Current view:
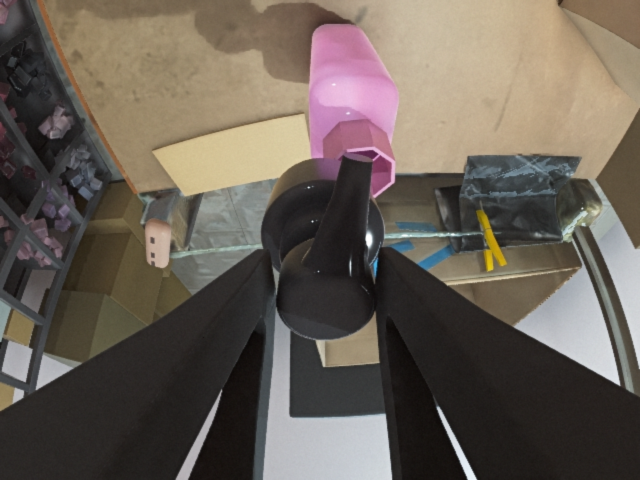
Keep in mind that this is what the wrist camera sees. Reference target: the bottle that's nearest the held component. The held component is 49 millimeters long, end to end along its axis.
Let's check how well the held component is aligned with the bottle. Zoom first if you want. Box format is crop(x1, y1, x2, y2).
crop(180, 80, 530, 430)
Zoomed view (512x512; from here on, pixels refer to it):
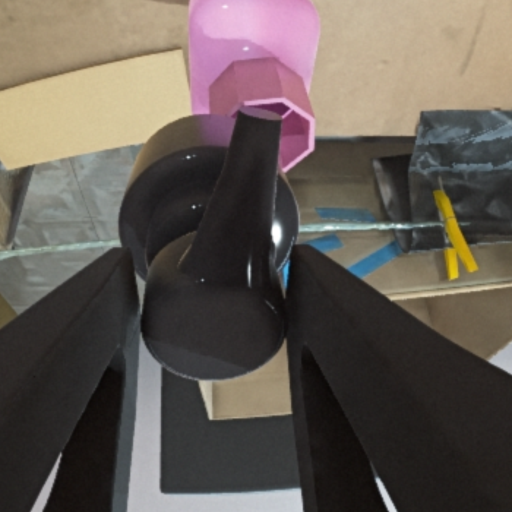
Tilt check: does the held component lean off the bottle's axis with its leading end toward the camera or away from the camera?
away
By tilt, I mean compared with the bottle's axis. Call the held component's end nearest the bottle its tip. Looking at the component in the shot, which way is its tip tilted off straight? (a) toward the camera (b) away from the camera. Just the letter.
b
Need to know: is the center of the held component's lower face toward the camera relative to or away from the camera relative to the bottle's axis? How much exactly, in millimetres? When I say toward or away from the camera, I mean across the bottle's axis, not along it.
toward, 5.3 mm
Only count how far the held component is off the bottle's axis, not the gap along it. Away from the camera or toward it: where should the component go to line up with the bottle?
Away from it
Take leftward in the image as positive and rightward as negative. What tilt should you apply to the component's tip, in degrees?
-3°
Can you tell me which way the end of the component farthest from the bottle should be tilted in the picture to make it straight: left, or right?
Left
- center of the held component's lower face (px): [206, 186]
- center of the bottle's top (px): [264, 139]
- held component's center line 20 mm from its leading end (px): [209, 230]
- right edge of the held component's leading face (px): [281, 178]
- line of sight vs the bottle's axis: 43°
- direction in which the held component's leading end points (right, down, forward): [-0.02, -0.51, 0.86]
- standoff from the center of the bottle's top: 19.8 mm
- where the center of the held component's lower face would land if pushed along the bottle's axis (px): [205, 130]
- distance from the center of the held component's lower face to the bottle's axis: 16.2 mm
